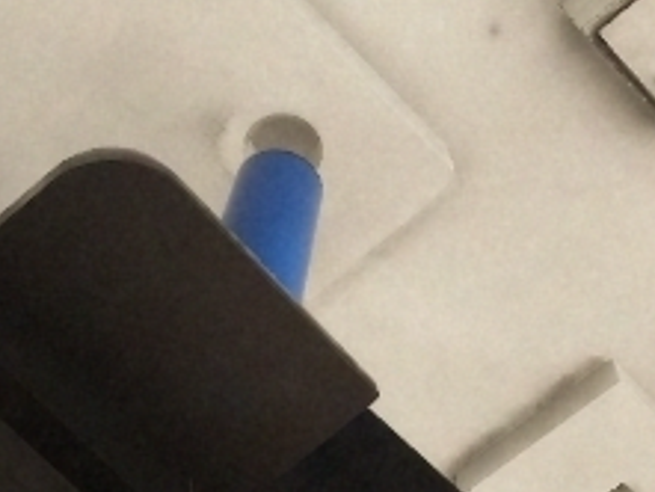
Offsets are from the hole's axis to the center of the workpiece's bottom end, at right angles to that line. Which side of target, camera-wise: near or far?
Near.
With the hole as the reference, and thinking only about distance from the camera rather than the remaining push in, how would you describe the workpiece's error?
Closer to the camera than the target
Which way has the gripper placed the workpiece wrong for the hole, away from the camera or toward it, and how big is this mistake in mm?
Toward the camera, 6.3 mm.
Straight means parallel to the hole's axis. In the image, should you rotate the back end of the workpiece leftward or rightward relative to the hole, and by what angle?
Rightward, 5°
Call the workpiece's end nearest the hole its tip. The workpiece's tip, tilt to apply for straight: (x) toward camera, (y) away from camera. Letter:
y
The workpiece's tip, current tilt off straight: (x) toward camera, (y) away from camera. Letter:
x
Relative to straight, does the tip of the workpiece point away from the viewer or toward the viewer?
toward
